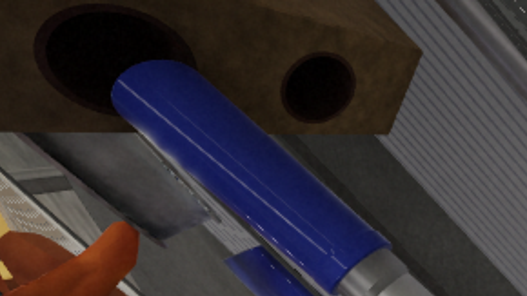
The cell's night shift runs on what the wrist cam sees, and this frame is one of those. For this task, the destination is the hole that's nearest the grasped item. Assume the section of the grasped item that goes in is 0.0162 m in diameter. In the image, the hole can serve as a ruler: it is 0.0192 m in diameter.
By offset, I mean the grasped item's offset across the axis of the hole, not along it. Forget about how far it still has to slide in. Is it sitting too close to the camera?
No

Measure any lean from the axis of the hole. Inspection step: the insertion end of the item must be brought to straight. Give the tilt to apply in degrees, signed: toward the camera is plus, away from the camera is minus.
-9°
